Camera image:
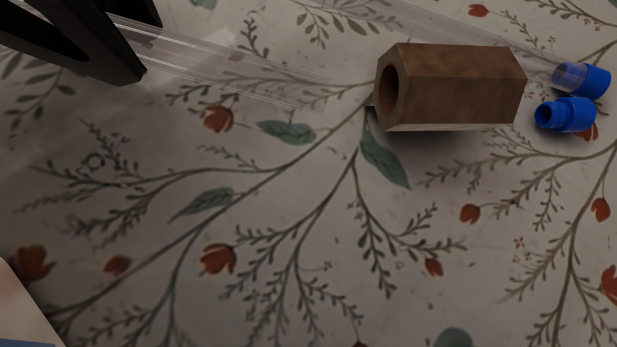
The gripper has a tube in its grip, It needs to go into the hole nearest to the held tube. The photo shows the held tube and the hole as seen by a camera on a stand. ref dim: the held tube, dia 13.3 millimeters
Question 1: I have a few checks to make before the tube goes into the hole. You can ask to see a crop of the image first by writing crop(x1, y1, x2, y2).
crop(170, 0, 440, 270)
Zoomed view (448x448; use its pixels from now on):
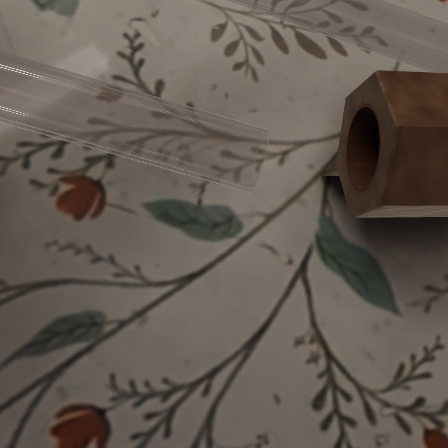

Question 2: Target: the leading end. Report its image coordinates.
(259, 161)

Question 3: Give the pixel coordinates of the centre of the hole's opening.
(362, 147)

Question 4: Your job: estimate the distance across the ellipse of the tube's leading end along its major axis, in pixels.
65 px

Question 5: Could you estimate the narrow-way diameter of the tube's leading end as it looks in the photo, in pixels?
10 px

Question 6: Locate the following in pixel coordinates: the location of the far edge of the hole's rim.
(347, 148)

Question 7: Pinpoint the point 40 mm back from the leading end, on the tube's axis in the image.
(66, 106)

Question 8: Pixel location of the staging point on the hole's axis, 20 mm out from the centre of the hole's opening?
(270, 146)

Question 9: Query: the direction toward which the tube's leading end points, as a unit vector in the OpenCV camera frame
[0.96, 0.24, 0.16]

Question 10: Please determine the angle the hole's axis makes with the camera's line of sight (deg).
67 degrees

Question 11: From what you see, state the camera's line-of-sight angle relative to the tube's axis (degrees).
81 degrees

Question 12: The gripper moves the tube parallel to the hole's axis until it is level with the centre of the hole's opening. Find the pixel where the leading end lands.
(358, 162)

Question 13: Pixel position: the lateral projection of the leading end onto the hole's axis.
(261, 146)

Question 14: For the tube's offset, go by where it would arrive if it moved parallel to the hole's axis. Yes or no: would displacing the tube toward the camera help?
Yes

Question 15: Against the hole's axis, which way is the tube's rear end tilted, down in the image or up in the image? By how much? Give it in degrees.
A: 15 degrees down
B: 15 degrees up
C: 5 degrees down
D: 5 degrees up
B

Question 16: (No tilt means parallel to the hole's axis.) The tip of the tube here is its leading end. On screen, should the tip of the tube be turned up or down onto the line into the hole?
up

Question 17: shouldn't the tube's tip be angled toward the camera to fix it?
no

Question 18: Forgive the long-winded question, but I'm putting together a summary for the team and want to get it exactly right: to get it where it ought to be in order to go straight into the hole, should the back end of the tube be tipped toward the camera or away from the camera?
Toward

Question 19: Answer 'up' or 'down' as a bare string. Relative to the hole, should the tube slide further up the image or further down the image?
up

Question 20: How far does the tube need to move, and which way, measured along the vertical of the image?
3.1 mm toward the top
